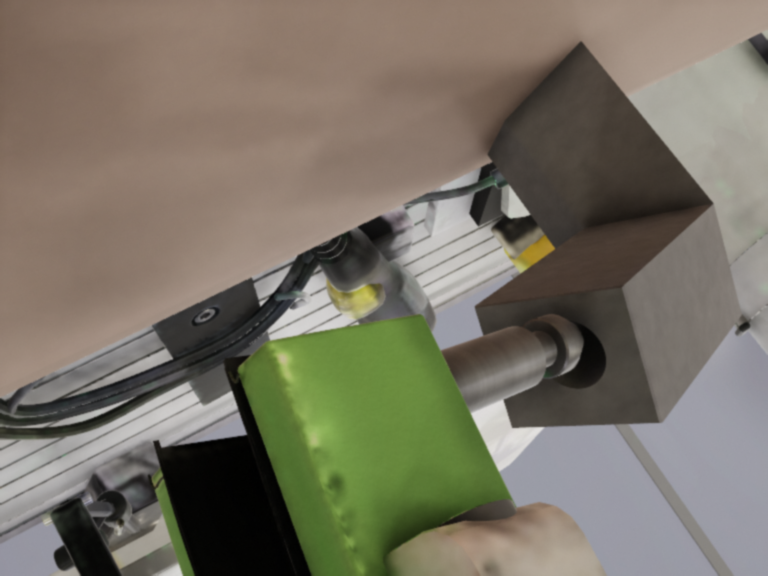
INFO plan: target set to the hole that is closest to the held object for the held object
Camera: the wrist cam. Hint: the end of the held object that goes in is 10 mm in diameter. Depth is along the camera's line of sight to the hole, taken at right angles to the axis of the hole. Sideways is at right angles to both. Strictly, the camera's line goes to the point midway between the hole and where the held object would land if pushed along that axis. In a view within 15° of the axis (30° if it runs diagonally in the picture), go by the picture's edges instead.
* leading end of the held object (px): (568, 338)
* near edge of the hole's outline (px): (593, 333)
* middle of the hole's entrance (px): (570, 354)
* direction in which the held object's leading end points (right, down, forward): [0.70, -0.17, 0.70]
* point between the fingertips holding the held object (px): (280, 401)
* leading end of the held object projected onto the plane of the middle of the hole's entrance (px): (572, 334)

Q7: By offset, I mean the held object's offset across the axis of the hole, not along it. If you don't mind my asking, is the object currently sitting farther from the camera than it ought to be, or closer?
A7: closer

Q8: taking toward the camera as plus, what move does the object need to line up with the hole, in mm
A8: -3.1 mm
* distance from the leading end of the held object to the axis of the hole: 3.8 mm
